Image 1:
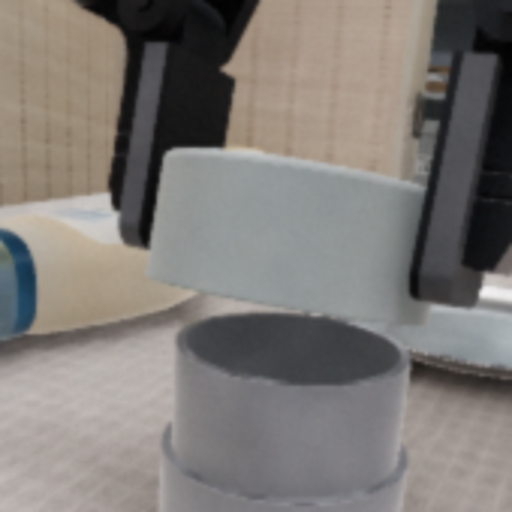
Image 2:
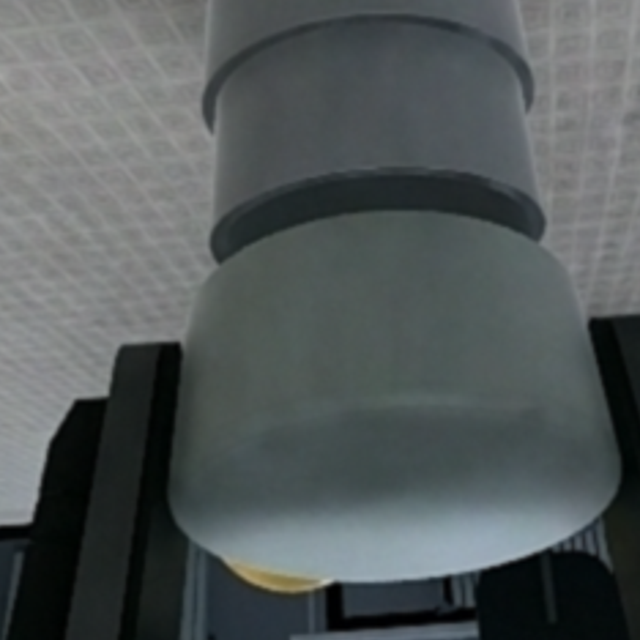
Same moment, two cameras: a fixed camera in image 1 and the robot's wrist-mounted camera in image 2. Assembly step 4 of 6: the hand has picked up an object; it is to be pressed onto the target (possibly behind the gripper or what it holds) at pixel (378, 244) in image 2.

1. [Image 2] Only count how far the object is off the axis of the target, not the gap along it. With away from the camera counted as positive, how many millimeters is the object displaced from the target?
4.6 mm
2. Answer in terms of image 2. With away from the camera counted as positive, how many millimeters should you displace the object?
-4.6 mm
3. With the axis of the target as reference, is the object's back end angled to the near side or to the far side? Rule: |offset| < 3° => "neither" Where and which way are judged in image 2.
Near side
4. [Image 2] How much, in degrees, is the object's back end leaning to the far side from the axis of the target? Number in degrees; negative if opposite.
-12.3
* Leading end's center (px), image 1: [286, 299]
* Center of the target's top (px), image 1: [293, 343]
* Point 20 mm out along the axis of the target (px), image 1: [301, 240]
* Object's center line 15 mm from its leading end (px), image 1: [300, 217]
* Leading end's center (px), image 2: [384, 327]
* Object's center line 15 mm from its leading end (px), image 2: [392, 443]
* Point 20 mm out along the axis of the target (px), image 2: [389, 402]
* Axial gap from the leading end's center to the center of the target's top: 9.7 mm
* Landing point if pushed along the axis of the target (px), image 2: [379, 257]
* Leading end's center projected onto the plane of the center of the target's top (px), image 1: [282, 349]
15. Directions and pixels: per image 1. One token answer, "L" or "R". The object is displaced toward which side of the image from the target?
L
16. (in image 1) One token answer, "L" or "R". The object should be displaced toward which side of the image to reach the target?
R
